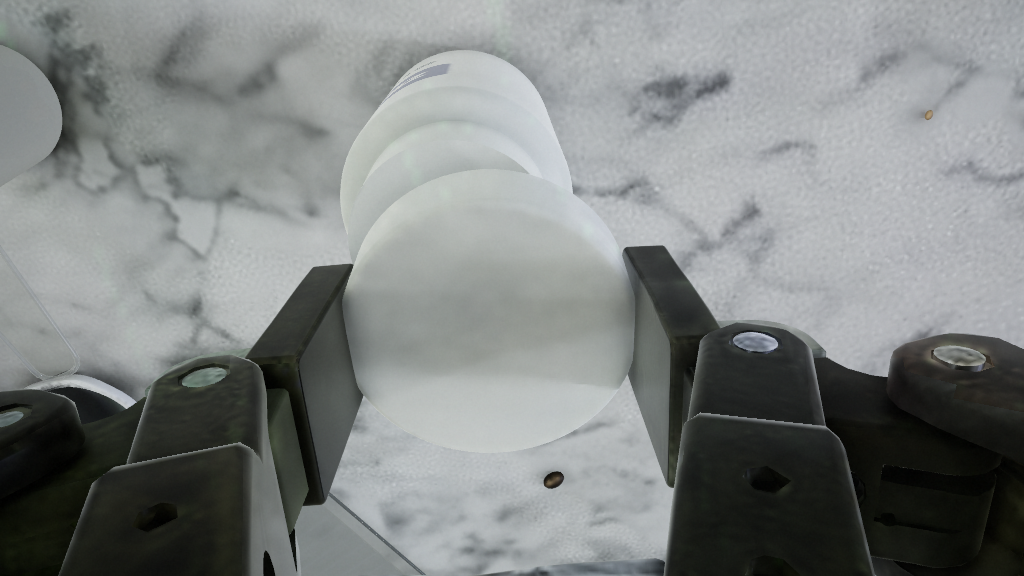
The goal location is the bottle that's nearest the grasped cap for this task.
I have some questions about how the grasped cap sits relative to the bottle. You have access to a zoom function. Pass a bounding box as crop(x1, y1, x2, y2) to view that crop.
crop(150, 0, 720, 570)
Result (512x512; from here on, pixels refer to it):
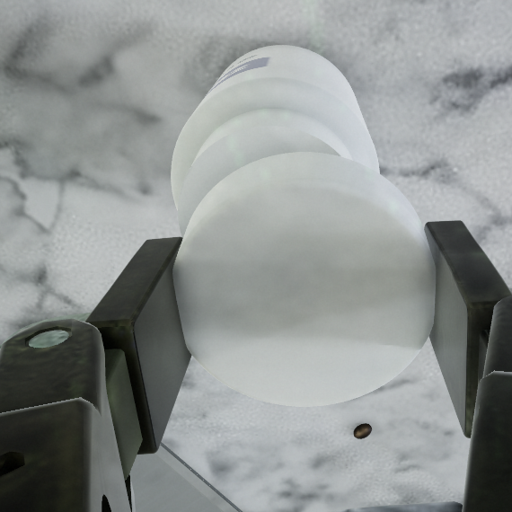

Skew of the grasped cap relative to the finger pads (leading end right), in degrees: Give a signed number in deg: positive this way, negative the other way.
0

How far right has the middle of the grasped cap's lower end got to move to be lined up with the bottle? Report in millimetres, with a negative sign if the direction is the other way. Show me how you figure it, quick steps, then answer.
Leading end at (305, 268), bottle at (272, 218)
Gap along the axis ≈ 20.3 mm
Pushed straight on, it lands at (305, 228)
Its miss has a component of 33.4 px right
Scale that way ≈ 4.58 px/mm
Offset = 33.4 / 4.58 = 7.3 mm
Answer: -7.3

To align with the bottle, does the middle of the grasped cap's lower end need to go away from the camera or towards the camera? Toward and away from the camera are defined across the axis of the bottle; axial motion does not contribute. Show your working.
Leading end at (305, 268), bottle at (272, 218)
Gap along the axis ≈ 20.3 mm
Pushed straight on, it lands at (305, 228)
Its miss has a component of 8.4 px away from the camera
Scale that way ≈ 4.26 px/mm
Offset = 8.4 / 4.26 = 2.0 mm
Answer: towards

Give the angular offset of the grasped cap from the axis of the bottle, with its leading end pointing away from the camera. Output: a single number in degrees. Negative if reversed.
-4

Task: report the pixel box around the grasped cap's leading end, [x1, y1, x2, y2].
[182, 151, 428, 365]

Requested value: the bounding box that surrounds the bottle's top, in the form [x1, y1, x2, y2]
[177, 125, 365, 300]

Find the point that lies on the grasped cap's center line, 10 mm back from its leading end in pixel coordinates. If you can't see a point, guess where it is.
(305, 295)

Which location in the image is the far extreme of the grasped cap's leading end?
(299, 366)

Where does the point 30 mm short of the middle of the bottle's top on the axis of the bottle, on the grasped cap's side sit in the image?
(265, 280)

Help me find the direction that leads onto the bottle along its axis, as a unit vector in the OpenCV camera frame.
[-0.03, -0.42, 0.91]

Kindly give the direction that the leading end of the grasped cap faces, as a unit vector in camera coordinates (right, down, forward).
[-0.02, -0.48, 0.88]

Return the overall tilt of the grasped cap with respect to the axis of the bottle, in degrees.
4
